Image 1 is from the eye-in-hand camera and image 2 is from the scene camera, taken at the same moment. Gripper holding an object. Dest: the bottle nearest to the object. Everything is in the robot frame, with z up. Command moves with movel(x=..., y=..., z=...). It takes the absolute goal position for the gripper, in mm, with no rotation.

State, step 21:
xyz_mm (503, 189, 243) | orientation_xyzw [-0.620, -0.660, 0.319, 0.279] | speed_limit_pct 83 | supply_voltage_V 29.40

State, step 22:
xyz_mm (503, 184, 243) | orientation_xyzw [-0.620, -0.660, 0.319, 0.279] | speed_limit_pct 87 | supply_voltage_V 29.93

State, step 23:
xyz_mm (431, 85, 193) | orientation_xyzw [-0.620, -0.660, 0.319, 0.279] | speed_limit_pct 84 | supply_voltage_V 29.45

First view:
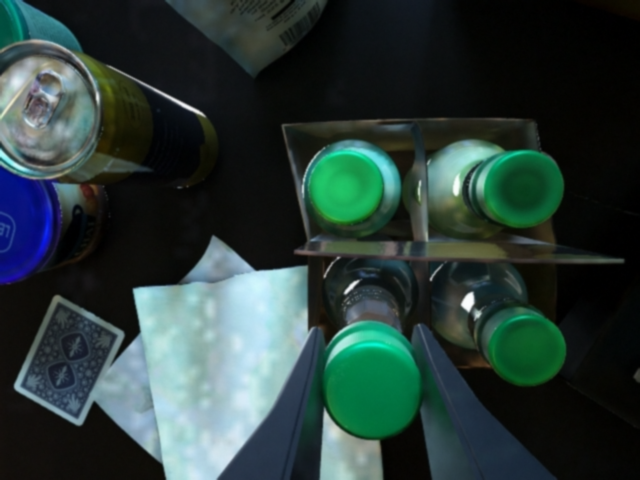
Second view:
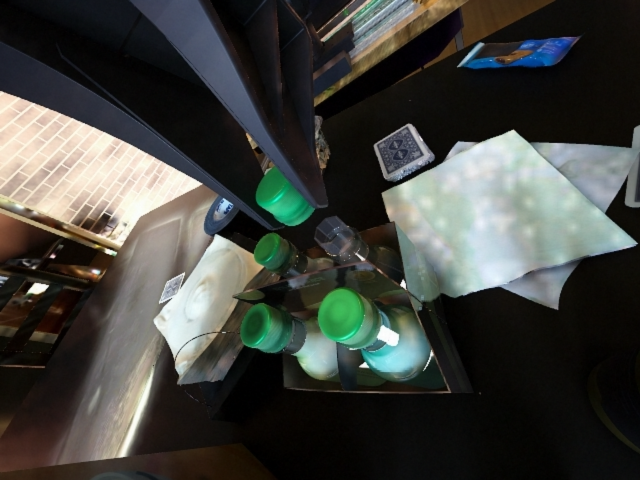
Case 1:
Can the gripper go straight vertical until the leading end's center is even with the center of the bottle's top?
movel(x=431, y=85, z=164)
